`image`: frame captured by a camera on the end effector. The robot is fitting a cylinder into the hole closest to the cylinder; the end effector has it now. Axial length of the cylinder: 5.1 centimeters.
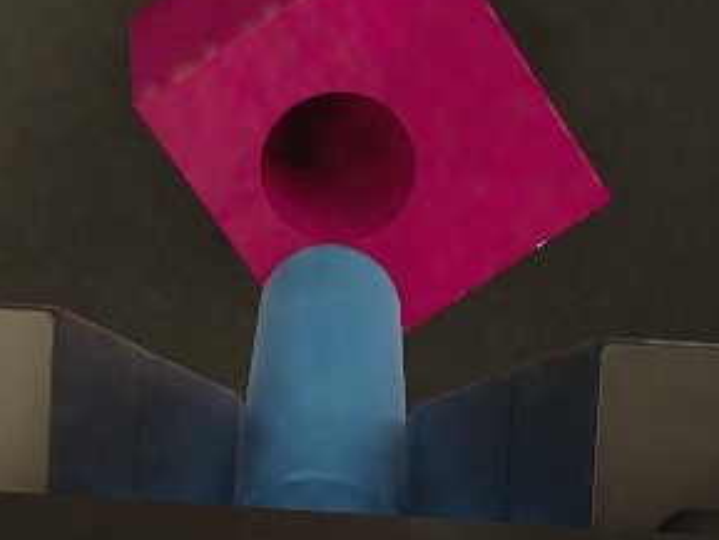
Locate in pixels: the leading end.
(330, 307)
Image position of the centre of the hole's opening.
(338, 167)
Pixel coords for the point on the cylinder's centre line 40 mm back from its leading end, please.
(324, 490)
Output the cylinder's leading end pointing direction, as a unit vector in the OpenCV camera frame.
[0.05, -0.28, 0.96]
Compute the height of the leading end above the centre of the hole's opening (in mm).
28.9 mm
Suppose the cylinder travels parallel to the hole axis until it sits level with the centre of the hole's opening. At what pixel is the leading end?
(303, 220)
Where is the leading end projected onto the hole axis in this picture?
(370, 247)
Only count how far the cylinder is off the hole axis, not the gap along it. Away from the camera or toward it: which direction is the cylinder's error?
Away from the camera.
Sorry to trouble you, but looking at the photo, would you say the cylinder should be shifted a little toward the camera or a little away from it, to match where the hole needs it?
toward
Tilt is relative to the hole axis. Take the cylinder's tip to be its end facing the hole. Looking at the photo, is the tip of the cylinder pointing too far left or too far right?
It's pointing too far right.
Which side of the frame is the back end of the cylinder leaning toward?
Left
